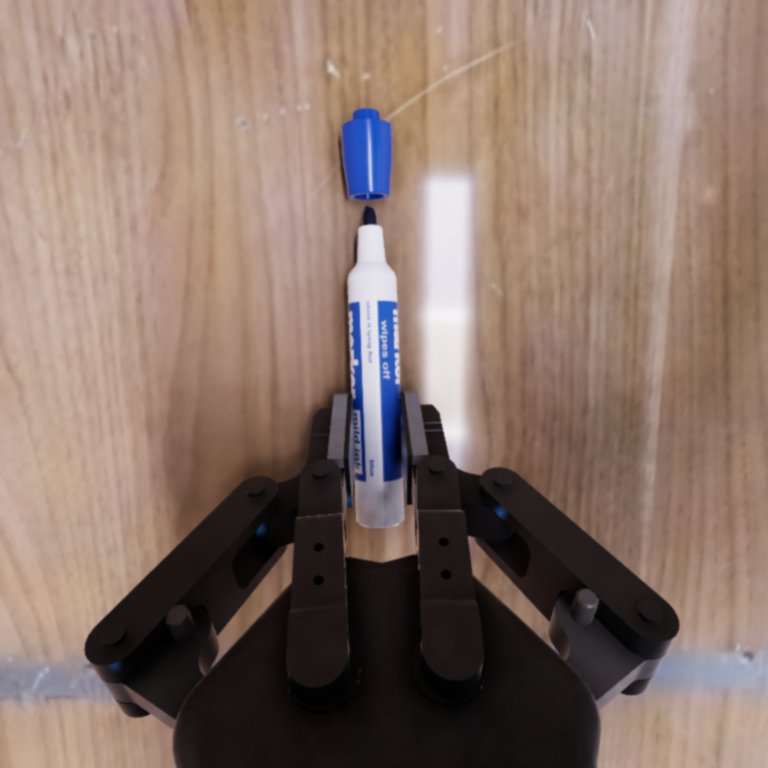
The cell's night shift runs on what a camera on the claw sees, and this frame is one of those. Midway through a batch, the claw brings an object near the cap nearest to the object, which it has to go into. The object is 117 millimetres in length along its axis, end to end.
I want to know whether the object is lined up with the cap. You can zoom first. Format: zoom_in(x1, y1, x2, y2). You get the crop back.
zoom_in(310, 150, 450, 290)
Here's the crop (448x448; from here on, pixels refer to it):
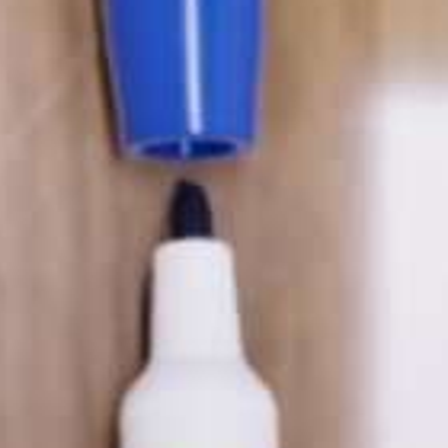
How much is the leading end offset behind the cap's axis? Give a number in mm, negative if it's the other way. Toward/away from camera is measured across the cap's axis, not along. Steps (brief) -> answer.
Leading end at [185, 173], cap at [188, 149]
Gap along the axis ≈ 2.3 mm
Pushed straight in, it lands at [184, 152]
Its miss has a component of 3.1 px away from the viewer
Scale that way ≈ 1.7 px/mm
Offset = 3.1 / 1.7 = 1.8 mm
Answer: 1.8
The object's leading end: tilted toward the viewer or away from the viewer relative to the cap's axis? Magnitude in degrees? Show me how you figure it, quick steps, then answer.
If it were straight, the object would be seen about 80° from end-on
It's seen about 73° from end-on
Its rear end leans 80 - 73 = 7° toward the viewer, so its leading end points away from the viewer
Answer: 7 deg away
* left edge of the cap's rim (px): [141, 150]
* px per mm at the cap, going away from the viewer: 1.7
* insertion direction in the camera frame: [-0.03, -0.99, -0.17]
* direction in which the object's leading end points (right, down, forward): [-0.03, -1.00, -0.05]
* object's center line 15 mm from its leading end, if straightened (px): [189, 308]
